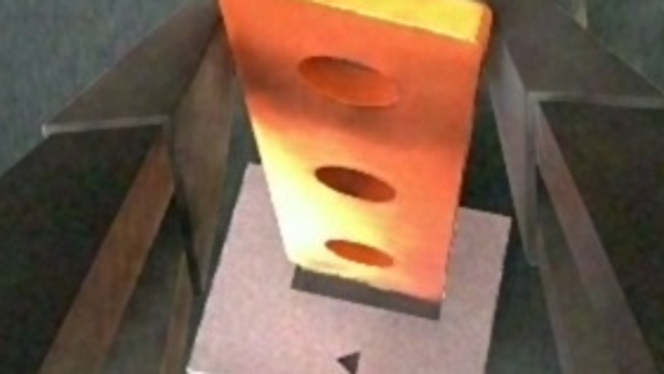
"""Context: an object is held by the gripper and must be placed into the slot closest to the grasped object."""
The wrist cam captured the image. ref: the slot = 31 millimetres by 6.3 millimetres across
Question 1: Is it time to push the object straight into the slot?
No. Roll the object 2° counterclockwise, as seen from its rear end. Then guide it straight in.
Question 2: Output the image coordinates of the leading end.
(367, 269)
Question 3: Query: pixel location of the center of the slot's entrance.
(367, 289)
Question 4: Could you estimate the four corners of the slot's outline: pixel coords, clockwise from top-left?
(297, 259), (444, 291), (438, 321), (289, 288)
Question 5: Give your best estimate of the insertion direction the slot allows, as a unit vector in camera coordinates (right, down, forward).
[0.00, 0.47, 0.88]
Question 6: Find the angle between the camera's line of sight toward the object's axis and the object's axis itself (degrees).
15
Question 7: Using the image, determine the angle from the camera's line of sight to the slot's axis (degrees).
14
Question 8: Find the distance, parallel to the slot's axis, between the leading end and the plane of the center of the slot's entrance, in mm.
Hard to tell from nearly end-on: probably 1 to 26 mm. A look from the side would help.
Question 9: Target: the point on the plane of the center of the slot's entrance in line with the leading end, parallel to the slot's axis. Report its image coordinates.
(369, 291)
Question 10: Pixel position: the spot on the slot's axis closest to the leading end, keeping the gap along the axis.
(365, 267)
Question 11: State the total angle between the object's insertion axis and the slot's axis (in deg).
1
